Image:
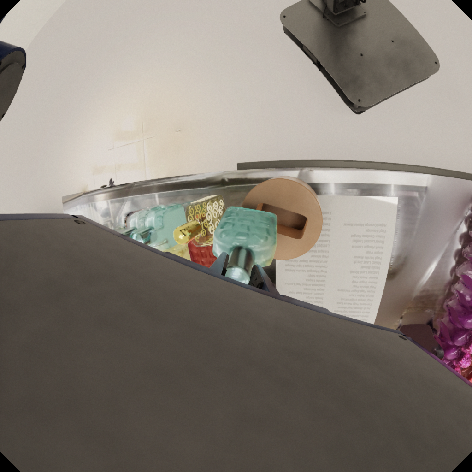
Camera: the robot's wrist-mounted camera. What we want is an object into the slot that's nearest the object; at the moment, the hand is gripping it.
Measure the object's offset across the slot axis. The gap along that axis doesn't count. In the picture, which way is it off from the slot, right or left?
left

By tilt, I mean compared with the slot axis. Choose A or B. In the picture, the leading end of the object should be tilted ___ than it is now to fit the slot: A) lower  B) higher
A

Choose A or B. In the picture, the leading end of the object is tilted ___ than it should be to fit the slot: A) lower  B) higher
B

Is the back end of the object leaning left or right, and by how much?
Right, 9°

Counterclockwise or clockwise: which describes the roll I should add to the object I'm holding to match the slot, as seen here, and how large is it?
Clockwise, 4°.

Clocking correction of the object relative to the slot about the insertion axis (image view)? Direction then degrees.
CW 4 deg

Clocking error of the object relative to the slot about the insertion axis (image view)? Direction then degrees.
CCW 4 deg
